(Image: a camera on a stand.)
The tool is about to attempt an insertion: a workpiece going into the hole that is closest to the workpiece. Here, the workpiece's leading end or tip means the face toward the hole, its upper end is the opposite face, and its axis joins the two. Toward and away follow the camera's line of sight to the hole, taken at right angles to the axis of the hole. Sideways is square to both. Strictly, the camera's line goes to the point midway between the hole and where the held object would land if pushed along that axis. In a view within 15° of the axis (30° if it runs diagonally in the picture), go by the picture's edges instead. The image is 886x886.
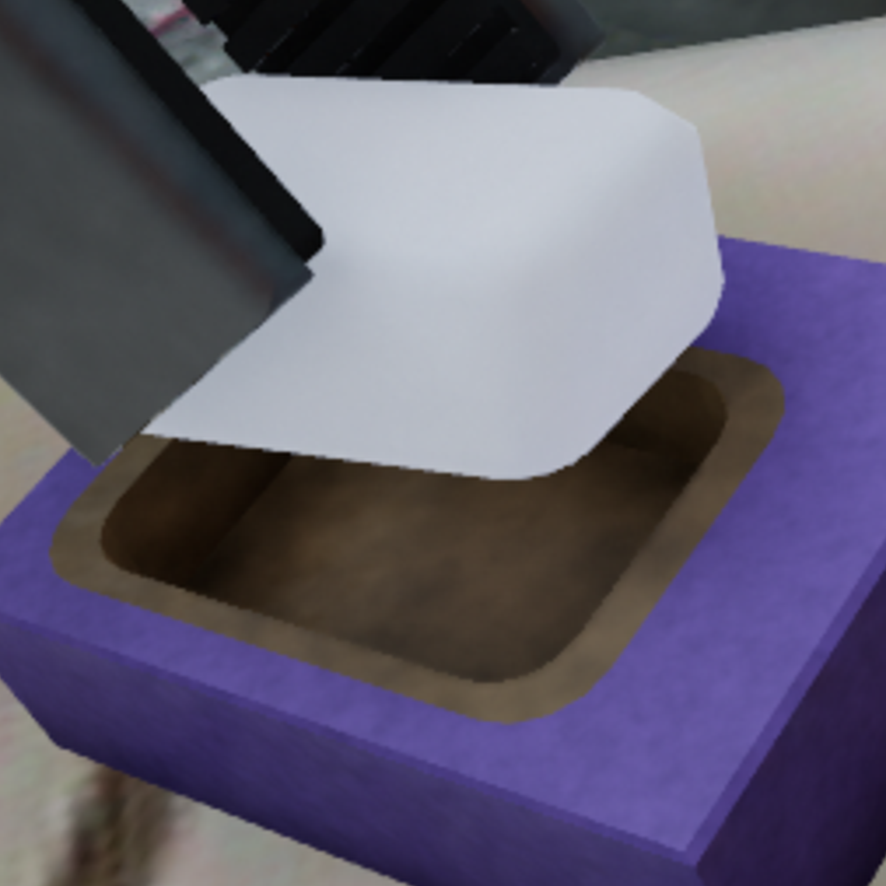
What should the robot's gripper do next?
Tilt the workpiece's upper end 12.6° left and 9.6° closer to the camera, pivoting on its leading end. Twist it 8.6° clockwise, as seen from its upper end. Move the workpiece 3.0 mm left and 2.3 mm closer to the camera. Then slide it straight in.
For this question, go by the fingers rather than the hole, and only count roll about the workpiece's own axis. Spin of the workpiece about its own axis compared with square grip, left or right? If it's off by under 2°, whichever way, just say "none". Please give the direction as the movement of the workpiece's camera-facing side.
none
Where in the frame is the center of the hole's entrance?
[404, 472]
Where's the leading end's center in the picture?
[399, 369]
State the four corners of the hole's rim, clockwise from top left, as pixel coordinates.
[304, 291], [756, 386], [531, 701], [70, 553]
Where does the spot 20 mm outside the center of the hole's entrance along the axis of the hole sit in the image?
[276, 246]
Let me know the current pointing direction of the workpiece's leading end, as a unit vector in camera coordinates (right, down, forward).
[0.14, 0.85, 0.51]
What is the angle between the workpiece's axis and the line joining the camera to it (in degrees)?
63.9°
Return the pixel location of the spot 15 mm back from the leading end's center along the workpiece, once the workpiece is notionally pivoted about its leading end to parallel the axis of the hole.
[304, 194]
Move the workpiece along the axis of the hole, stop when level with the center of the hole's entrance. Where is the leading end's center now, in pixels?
[433, 431]
